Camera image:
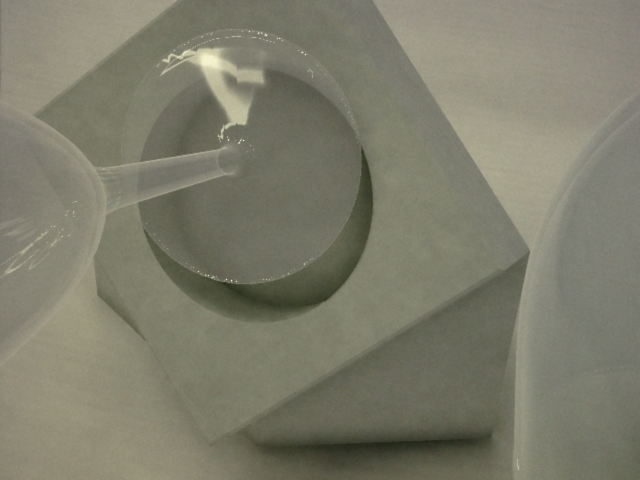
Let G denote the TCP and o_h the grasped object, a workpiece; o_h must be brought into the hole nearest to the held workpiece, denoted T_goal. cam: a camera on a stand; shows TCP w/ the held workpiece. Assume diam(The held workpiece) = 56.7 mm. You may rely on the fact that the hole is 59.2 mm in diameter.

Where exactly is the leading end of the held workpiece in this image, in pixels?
(239, 158)
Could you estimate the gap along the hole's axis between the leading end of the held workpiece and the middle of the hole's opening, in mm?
8.1 mm
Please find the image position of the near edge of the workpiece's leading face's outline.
(358, 129)
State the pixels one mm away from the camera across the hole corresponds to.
3.9
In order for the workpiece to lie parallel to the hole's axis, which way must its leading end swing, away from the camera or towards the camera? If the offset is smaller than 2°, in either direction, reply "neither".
Towards
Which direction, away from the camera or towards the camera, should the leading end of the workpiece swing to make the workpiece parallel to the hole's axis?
Towards
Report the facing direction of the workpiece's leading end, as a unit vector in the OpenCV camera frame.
[0.28, -0.15, 0.95]
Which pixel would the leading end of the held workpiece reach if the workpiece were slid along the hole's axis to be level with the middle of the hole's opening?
(253, 155)
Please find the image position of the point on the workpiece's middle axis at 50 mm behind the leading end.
(145, 180)
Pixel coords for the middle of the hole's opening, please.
(250, 196)
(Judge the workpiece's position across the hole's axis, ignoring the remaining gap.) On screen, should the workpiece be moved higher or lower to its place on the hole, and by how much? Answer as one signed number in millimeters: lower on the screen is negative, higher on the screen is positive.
-9.2 mm
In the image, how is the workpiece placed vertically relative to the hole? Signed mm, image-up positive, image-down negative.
+9.2 mm
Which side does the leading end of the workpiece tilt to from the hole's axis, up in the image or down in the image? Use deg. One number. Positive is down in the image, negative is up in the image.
-1
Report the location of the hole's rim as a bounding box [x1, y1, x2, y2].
[137, 67, 372, 322]
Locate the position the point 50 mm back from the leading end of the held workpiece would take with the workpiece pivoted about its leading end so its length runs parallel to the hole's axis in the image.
(128, 179)
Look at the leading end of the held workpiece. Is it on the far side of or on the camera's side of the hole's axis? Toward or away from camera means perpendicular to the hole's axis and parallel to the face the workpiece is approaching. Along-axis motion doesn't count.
Camera's side
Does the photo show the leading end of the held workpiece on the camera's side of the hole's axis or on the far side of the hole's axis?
Camera's side
